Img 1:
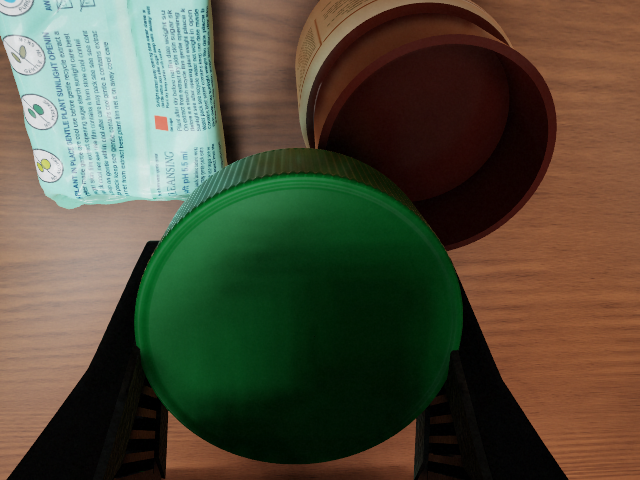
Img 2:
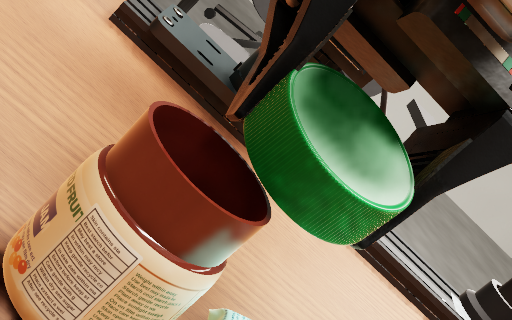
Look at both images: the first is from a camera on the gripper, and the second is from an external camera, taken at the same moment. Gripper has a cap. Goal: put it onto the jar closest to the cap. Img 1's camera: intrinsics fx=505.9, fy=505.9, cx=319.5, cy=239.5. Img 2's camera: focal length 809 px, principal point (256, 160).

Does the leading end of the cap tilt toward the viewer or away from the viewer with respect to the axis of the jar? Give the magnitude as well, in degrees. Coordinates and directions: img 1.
away, 15 deg
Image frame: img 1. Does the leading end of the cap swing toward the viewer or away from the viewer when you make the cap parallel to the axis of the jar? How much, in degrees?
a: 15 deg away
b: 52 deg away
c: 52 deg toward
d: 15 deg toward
d
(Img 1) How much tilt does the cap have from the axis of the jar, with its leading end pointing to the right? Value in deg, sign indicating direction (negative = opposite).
-4
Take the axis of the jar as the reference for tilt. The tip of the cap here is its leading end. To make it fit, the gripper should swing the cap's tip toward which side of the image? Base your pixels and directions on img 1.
Right
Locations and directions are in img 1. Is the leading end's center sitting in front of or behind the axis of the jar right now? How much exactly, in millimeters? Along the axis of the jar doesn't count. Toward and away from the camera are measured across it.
behind, 16 mm
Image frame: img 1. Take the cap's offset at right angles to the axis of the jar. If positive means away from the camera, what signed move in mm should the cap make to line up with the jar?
-16 mm
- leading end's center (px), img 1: (299, 284)
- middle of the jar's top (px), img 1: (436, 159)
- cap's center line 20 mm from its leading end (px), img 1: (301, 324)
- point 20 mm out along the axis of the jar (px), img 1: (459, 202)
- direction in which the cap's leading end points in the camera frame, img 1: [-0.07, -0.34, 0.94]
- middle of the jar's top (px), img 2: (211, 161)
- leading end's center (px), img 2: (309, 168)
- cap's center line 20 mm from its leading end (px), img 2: (346, 140)
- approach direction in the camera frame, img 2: [-0.69, 0.66, 0.30]
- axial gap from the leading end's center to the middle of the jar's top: 15 mm
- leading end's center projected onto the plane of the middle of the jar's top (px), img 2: (282, 193)
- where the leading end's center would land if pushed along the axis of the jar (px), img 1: (297, 248)
